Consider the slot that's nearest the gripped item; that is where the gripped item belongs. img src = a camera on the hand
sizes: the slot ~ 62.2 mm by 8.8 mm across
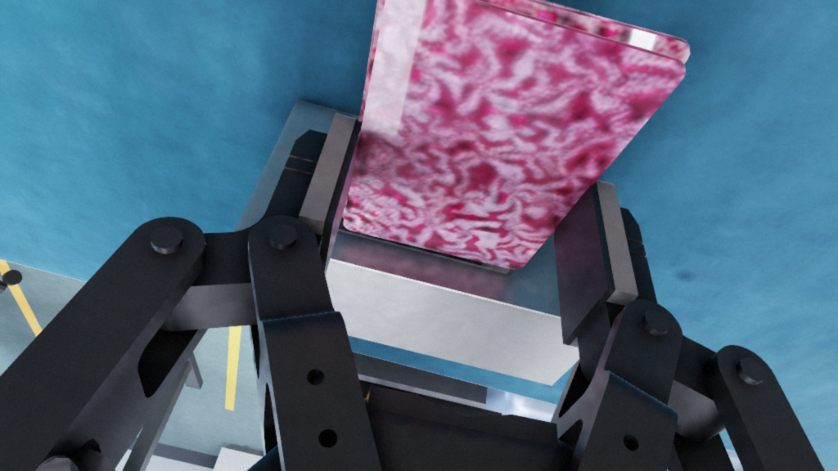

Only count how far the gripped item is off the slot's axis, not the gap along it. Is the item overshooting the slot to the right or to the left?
right

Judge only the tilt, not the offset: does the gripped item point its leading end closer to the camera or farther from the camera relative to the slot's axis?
farther

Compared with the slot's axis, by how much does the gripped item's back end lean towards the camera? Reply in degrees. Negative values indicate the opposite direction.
6

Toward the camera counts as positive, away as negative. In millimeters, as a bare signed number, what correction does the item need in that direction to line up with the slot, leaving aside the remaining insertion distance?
-2.9

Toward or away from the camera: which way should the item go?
Away from the camera

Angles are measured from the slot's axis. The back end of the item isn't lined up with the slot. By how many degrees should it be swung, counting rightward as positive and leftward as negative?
-2°

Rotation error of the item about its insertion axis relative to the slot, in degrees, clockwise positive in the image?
-2

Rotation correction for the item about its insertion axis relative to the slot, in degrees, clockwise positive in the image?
+2
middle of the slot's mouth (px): [401, 233]
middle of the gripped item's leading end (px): [433, 242]
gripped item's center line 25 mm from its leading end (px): [454, 199]
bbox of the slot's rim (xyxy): [302, 199, 494, 268]
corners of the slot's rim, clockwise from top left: [310, 199], [494, 246], [491, 268], [302, 219]
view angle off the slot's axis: 37 degrees
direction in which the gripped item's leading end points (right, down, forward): [-0.20, 0.49, 0.85]
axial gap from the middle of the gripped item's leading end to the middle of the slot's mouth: 4.7 mm
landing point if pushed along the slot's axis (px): [430, 251]
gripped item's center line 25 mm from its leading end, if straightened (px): [453, 191]
